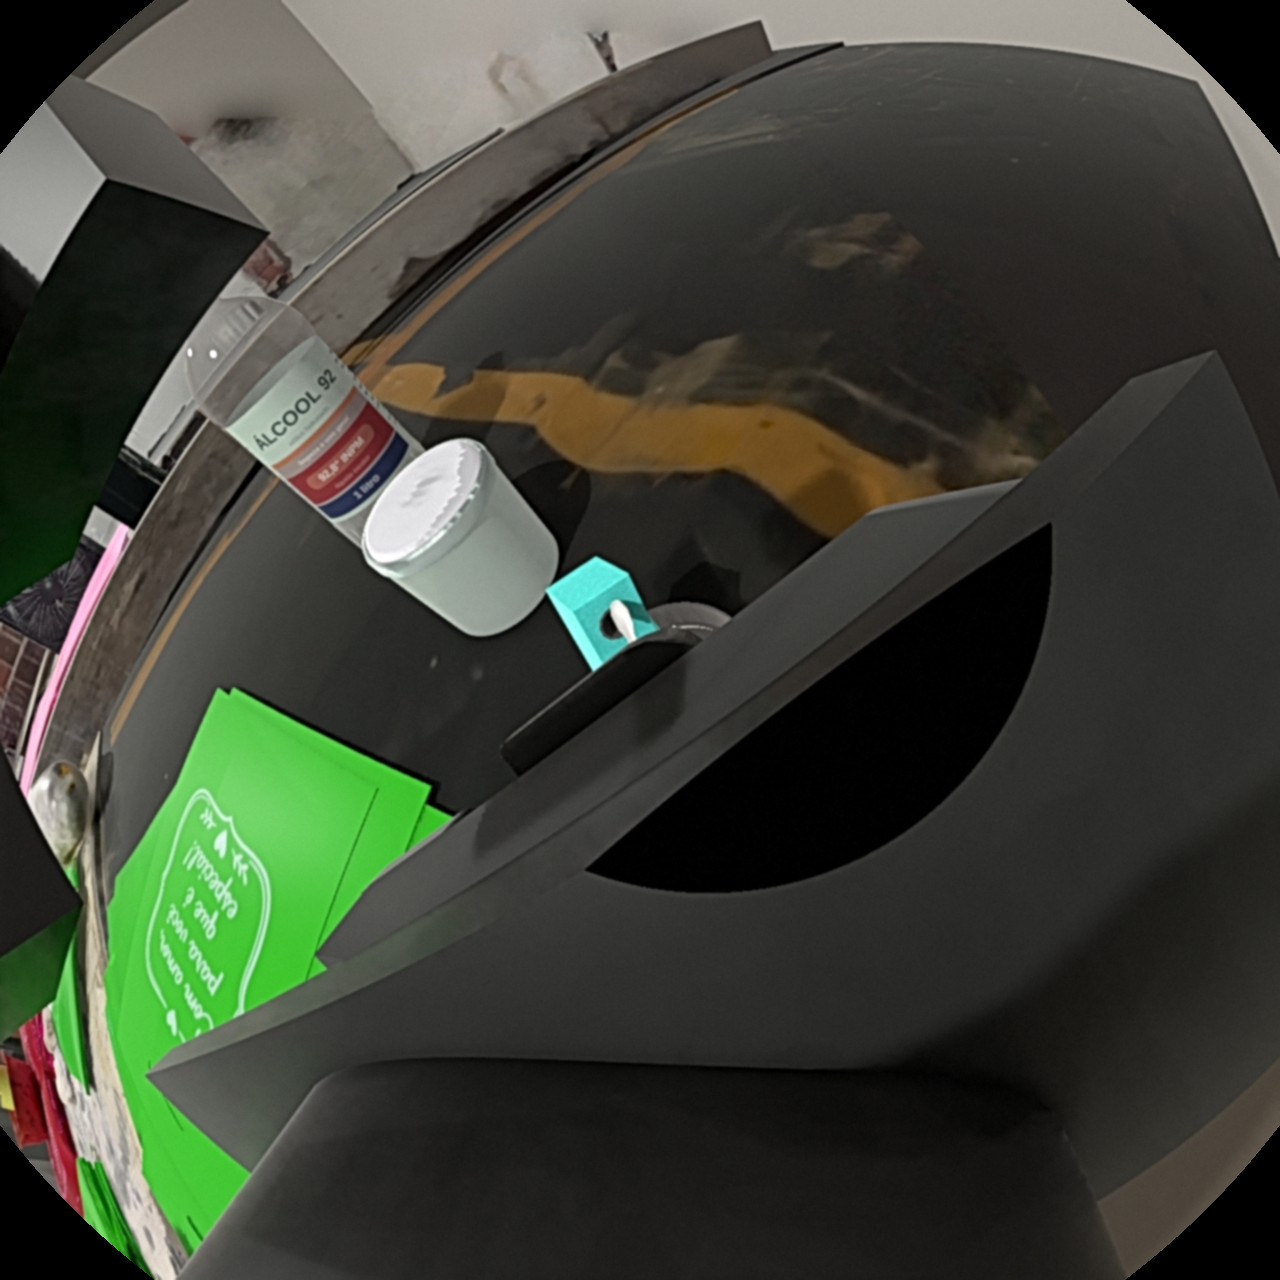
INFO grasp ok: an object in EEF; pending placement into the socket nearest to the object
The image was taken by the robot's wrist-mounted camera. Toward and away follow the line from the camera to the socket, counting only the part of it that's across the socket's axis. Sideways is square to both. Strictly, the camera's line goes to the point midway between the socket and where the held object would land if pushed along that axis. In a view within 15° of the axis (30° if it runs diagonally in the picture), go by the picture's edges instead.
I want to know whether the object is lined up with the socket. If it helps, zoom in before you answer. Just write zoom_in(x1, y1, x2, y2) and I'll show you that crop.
zoom_in(580, 550, 680, 650)
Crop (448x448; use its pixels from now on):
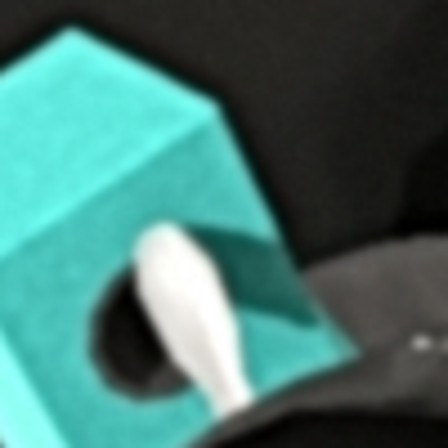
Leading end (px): (156, 236)
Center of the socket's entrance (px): (159, 327)
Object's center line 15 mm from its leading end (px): (219, 374)
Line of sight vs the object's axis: 37°
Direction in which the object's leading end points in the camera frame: [-0.29, -0.60, 0.74]
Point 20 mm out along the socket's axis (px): (303, 432)

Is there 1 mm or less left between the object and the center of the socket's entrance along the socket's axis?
Yes
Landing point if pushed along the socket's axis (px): (153, 235)

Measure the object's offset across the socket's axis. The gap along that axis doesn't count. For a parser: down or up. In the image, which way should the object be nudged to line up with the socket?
down

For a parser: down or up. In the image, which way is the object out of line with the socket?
up

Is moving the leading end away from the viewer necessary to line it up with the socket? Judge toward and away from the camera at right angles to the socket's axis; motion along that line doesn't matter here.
Yes

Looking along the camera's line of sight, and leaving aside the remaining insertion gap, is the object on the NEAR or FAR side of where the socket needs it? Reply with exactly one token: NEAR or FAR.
NEAR
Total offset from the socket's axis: 6 mm
